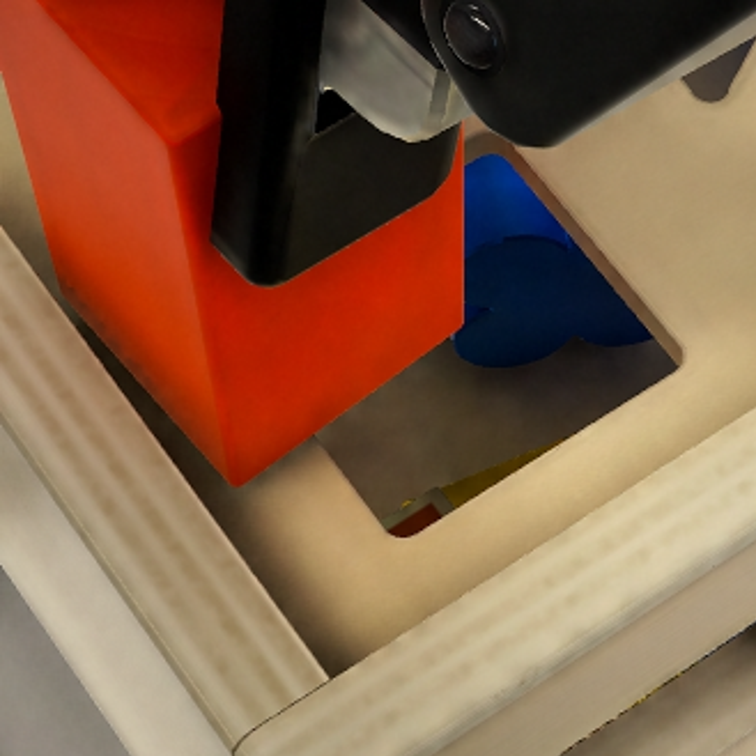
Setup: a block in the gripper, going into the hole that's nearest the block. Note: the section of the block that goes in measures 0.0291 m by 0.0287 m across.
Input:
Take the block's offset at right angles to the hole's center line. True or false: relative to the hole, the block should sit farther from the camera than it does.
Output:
False
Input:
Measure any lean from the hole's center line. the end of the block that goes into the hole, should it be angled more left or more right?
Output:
right
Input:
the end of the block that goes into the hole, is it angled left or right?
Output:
left
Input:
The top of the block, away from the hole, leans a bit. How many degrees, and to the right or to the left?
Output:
3° to the right
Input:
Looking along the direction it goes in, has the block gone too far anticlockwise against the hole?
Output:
Yes
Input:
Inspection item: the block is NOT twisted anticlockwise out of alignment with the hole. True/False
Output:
False
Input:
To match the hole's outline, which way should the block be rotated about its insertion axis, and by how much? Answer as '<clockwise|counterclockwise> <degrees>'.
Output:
clockwise 6
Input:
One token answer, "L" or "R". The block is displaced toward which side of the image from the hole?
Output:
L
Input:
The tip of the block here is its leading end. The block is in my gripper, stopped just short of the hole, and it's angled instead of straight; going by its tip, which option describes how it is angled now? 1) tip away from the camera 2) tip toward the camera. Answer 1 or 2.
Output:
1
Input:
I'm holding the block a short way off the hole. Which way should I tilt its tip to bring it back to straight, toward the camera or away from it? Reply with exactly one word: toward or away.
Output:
toward
